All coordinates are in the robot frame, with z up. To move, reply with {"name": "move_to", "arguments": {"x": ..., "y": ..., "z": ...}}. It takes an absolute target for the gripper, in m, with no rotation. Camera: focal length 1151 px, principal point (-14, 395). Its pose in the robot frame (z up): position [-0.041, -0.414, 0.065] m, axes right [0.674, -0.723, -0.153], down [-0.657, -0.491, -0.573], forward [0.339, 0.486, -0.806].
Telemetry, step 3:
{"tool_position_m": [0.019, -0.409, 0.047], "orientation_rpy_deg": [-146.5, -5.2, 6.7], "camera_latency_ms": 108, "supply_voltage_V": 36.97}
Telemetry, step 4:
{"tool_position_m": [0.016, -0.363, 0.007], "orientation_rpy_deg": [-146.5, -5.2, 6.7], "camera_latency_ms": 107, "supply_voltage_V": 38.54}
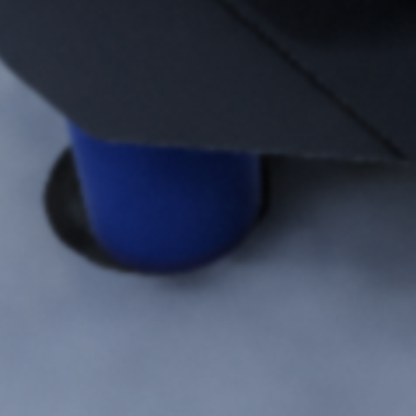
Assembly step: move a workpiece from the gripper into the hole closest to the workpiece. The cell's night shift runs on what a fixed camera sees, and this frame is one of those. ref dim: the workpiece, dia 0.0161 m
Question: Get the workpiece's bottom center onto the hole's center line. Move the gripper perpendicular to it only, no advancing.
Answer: {"name": "move_to", "arguments": {"x": 0.018, "y": -0.359, "z": 0.007}}
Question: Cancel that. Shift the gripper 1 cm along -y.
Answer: {"name": "move_to", "arguments": {"x": 0.016, "y": -0.373, "z": 0.007}}
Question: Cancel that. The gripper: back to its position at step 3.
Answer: {"name": "move_to", "arguments": {"x": 0.019, "y": -0.409, "z": 0.047}}
